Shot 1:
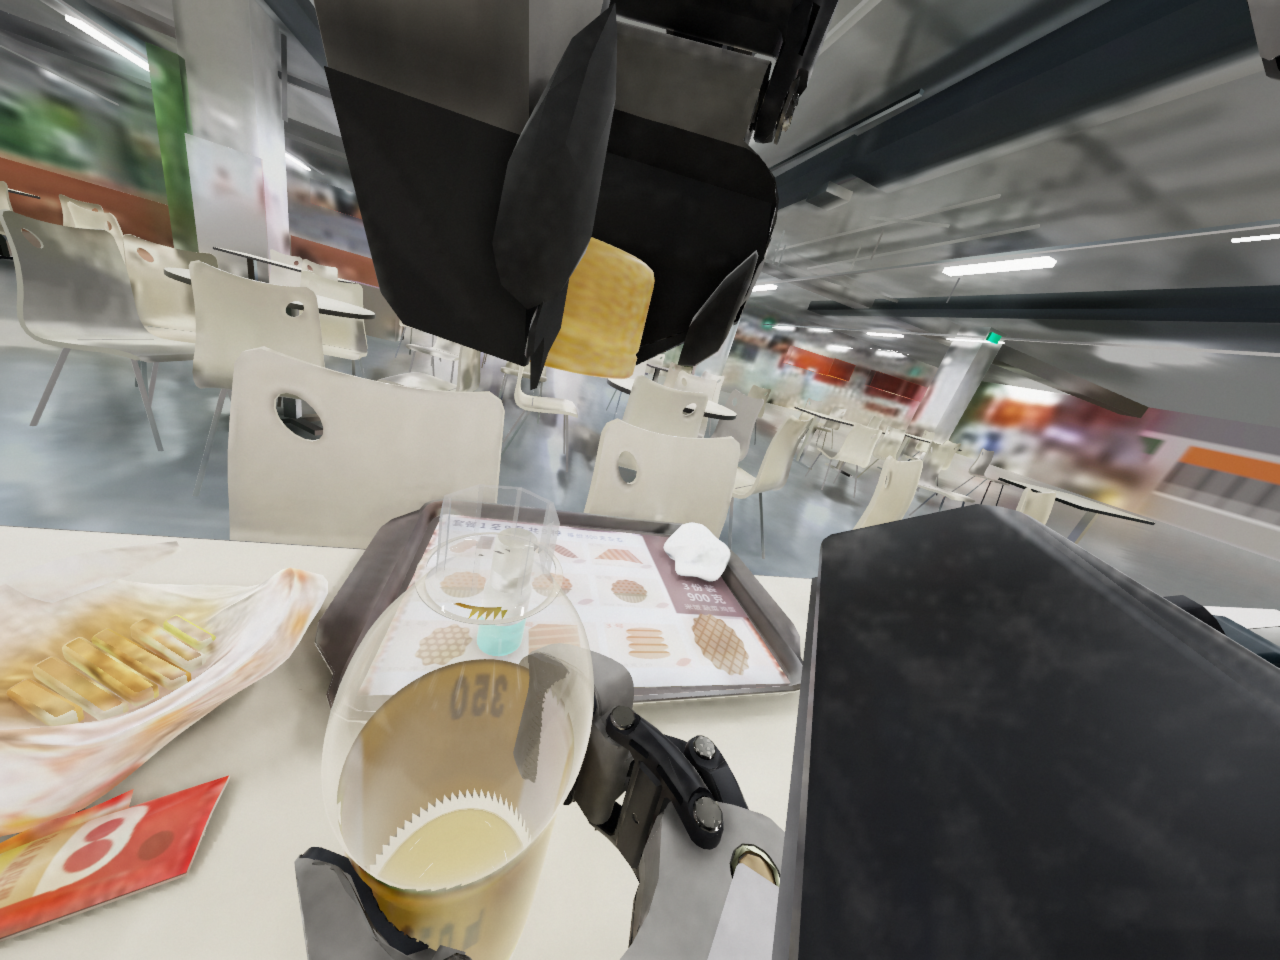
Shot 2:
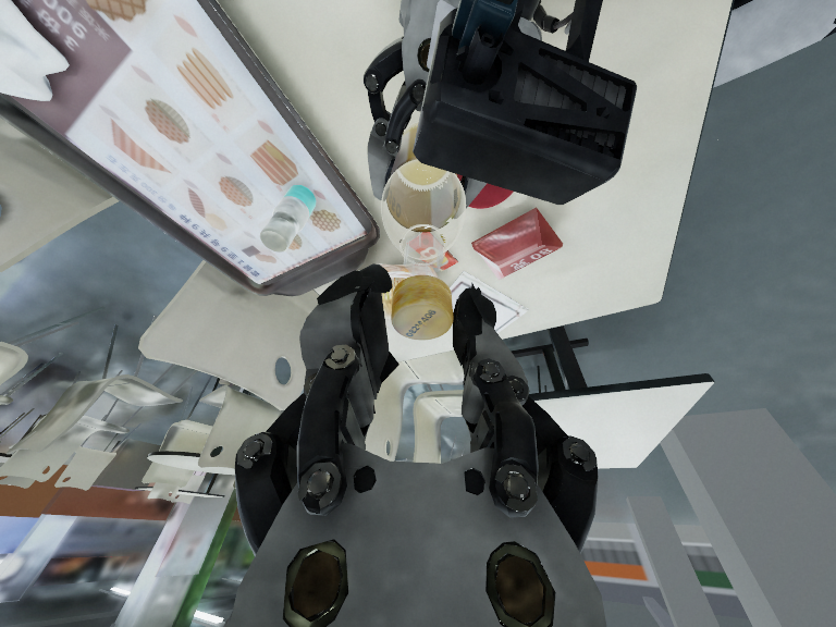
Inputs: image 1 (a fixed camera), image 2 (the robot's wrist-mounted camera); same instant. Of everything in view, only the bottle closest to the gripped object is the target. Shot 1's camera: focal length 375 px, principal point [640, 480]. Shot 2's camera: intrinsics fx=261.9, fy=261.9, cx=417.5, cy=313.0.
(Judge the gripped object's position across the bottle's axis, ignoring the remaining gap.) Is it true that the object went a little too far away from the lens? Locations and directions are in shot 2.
No
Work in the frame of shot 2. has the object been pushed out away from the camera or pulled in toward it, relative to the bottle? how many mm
pulled in toward the camera, 4.4 mm
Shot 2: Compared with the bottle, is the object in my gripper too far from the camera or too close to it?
It's too close to the camera.
